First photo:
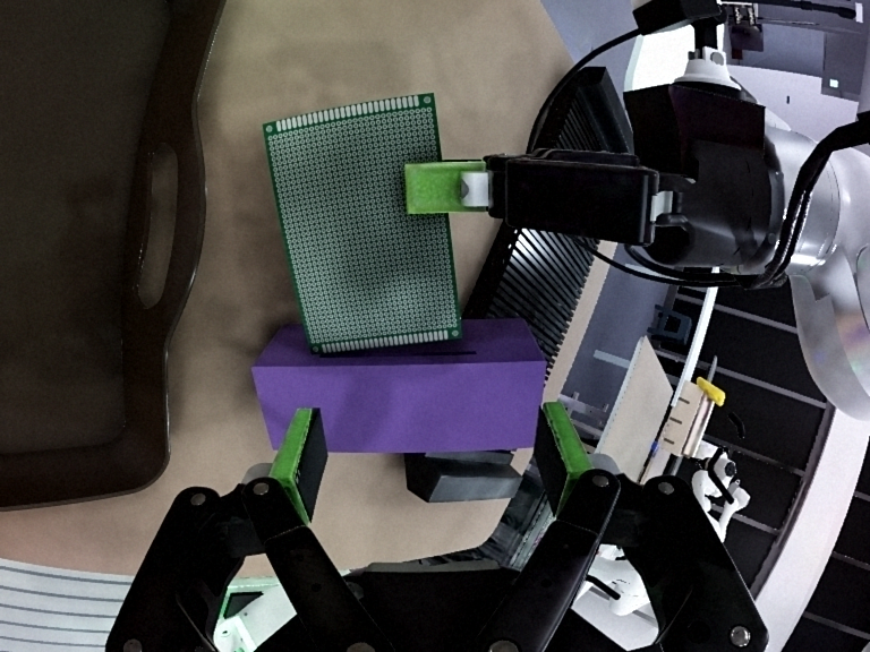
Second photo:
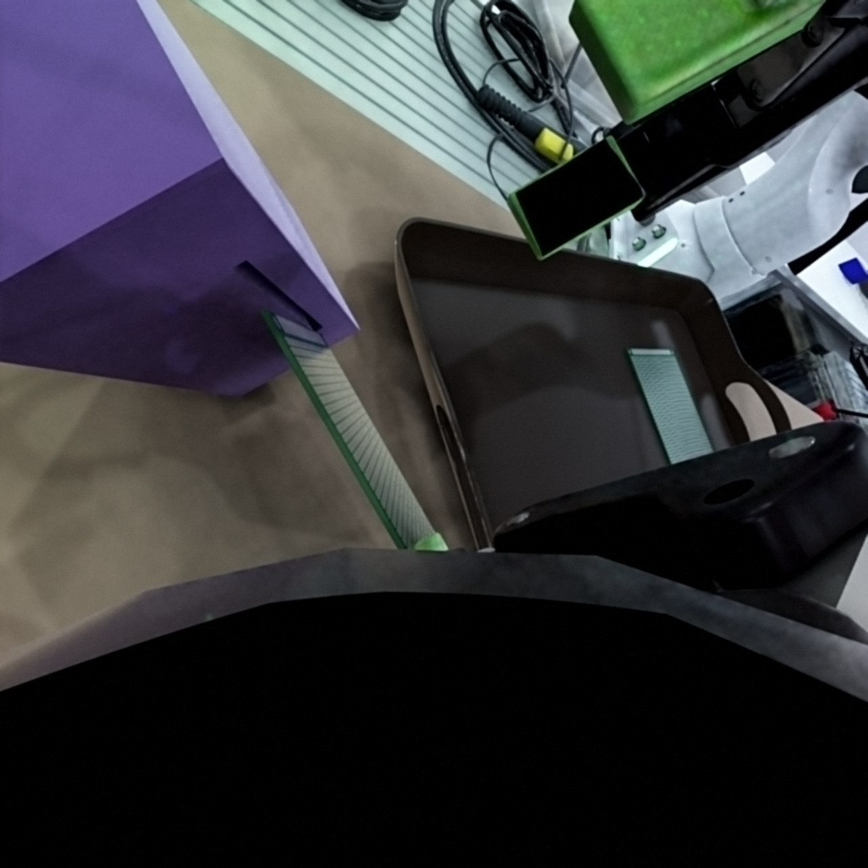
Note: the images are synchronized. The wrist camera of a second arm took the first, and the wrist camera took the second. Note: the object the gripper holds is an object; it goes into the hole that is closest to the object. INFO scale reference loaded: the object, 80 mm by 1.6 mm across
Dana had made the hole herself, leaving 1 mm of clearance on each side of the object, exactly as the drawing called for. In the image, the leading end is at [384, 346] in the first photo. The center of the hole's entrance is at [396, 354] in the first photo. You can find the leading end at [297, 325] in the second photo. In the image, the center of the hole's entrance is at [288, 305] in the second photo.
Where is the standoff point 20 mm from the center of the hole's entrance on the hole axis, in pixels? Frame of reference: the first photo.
[394, 319]
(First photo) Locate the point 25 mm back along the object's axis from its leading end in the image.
[376, 301]
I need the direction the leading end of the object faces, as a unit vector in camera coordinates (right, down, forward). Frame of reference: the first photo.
[0.12, 0.91, 0.40]
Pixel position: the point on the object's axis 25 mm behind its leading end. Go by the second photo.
[341, 401]
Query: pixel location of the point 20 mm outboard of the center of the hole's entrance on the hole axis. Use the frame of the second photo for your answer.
[324, 368]
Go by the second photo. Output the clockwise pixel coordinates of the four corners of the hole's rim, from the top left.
[230, 268], [246, 260], [323, 327], [313, 332]
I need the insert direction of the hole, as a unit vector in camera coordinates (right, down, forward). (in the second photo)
[-0.48, -0.87, -0.01]
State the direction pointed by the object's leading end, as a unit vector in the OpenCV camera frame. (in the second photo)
[-0.49, -0.87, -0.11]
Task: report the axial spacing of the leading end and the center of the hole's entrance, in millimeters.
4.5
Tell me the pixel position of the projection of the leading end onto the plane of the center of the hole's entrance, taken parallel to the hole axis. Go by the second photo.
[290, 311]
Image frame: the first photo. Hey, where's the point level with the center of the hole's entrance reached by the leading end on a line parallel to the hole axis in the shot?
[385, 353]
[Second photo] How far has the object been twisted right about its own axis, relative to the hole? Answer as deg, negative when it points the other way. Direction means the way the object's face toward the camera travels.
0
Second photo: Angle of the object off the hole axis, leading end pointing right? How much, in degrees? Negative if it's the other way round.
-1
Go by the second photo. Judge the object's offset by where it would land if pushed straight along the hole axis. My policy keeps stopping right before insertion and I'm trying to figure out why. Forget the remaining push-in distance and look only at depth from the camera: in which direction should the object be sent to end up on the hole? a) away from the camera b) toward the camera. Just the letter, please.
b
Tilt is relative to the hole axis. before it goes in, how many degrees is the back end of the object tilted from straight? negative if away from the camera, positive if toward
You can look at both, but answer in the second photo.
-6°
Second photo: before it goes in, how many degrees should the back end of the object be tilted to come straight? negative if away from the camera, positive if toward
+6°
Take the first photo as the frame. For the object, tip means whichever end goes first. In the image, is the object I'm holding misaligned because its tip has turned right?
Yes
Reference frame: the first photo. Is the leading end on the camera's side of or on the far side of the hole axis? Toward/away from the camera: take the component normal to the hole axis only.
far side
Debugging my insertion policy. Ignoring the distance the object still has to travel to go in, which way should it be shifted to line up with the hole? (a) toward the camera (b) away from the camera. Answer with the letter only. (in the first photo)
a
